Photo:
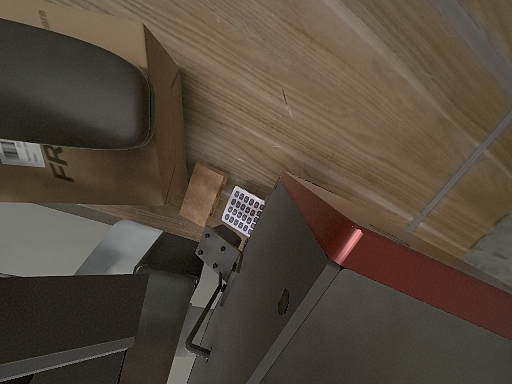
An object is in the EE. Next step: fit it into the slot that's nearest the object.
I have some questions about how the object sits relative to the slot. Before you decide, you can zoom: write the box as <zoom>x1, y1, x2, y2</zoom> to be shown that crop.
<zoom>170, 150, 270, 250</zoom>
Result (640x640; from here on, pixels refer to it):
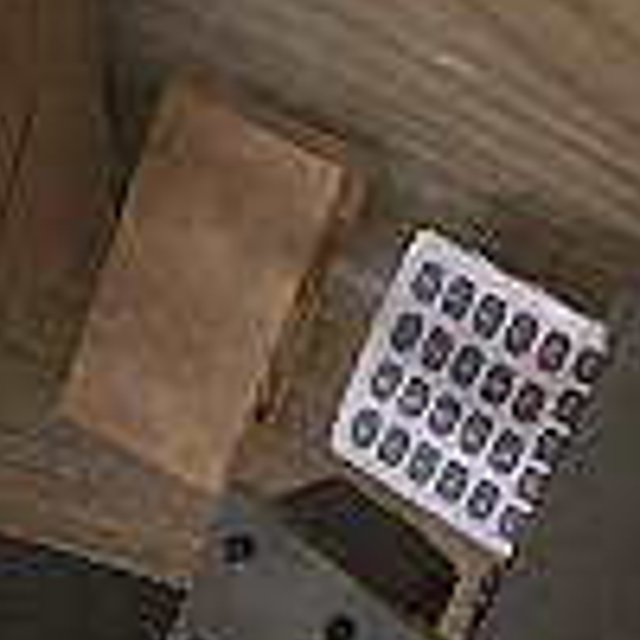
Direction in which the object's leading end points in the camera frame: [-0.86, -0.46, 0.24]
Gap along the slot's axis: 20.4 mm
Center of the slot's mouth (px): [298, 323]
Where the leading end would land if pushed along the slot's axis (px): [291, 294]
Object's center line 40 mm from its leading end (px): [528, 426]
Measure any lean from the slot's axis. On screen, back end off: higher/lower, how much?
Lower, 3°
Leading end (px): [373, 335]
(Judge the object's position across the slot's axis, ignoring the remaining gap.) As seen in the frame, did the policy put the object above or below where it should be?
Above
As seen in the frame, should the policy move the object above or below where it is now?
Below
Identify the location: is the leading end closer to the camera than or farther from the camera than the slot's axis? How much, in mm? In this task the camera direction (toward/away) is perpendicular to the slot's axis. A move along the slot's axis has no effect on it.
Unclear from this view: probably between 26.0 mm closer and 4.0 mm closer. I'd look again from closer, or from another side.
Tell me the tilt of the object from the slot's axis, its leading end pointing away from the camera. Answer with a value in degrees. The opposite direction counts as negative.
9
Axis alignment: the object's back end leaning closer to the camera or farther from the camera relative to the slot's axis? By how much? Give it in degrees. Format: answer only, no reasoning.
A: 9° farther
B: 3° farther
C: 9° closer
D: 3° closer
C
